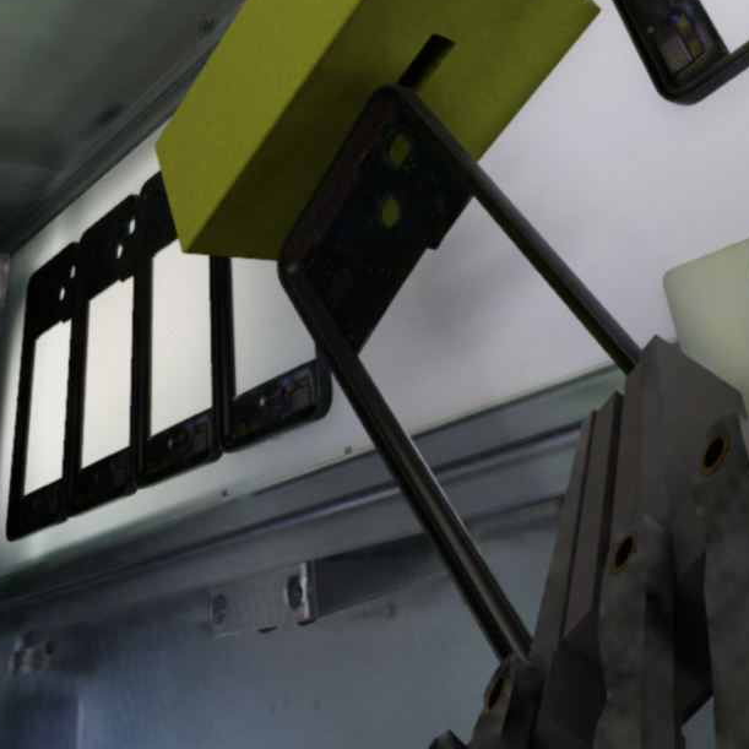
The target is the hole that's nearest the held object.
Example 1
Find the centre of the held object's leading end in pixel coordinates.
(332, 172)
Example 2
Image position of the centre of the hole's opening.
(374, 132)
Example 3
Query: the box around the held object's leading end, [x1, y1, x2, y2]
[274, 83, 392, 254]
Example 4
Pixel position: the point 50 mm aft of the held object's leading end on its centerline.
(408, 280)
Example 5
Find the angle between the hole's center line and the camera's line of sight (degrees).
47°
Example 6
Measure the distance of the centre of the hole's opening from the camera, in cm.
26.1 cm
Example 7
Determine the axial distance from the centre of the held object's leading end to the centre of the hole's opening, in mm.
7.3 mm
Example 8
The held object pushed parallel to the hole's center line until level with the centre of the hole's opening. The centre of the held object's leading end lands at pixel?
(325, 157)
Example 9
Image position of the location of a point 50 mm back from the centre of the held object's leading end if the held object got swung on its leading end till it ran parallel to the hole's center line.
(386, 292)
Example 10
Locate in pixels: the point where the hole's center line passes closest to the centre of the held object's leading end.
(381, 147)
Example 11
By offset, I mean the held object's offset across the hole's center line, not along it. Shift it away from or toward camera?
Toward
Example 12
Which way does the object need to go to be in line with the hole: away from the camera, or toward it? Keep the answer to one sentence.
It needs to go toward the camera.
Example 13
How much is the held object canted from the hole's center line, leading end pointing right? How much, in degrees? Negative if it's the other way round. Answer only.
-8
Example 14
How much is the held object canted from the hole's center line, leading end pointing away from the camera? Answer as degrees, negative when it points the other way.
-1
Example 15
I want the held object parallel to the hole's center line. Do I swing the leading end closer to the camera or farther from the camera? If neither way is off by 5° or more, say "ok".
ok
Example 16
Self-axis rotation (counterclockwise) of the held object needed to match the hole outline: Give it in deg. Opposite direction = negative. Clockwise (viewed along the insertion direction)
-2
